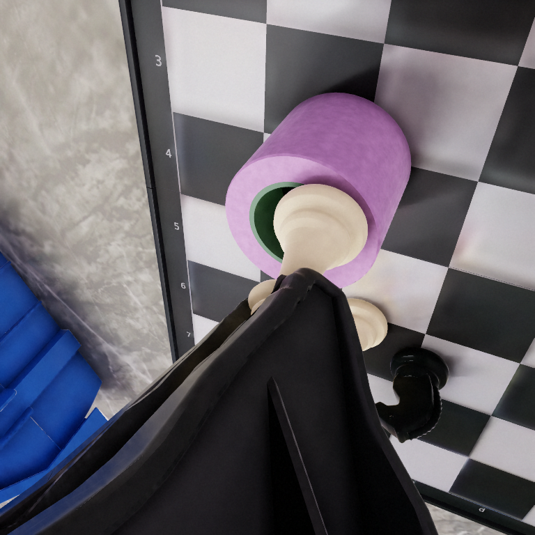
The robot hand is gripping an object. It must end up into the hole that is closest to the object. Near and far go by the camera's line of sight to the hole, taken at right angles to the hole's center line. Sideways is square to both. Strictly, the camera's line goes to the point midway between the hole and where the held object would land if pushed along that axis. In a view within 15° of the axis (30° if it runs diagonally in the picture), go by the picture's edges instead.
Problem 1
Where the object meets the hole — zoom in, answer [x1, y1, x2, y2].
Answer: [200, 50, 460, 310]
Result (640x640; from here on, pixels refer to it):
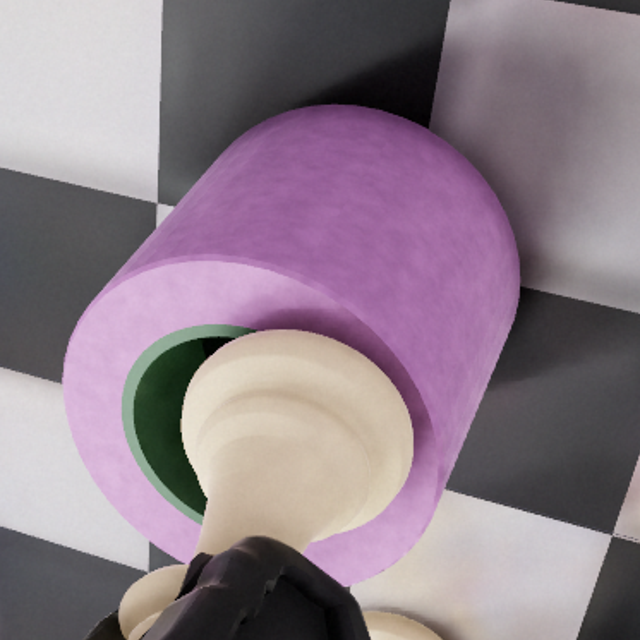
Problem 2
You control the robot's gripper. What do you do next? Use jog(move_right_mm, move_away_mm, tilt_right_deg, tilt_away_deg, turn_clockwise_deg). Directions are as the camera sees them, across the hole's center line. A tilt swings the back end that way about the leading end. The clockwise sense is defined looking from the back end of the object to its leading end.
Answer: jog(-4.6, 7.9, -4, -1, 0)
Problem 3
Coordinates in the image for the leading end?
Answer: (300, 423)
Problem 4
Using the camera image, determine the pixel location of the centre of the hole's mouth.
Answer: (242, 441)
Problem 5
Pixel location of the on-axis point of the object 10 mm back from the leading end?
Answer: (275, 481)
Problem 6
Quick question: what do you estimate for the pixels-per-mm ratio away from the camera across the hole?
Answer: 6.7
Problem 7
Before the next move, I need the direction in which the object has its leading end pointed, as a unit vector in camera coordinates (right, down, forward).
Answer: [0.33, -0.66, 0.68]
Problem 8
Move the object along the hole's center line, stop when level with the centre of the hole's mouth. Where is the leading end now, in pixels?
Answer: (305, 414)
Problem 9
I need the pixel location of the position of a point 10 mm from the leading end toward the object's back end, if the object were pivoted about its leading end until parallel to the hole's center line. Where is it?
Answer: (269, 477)
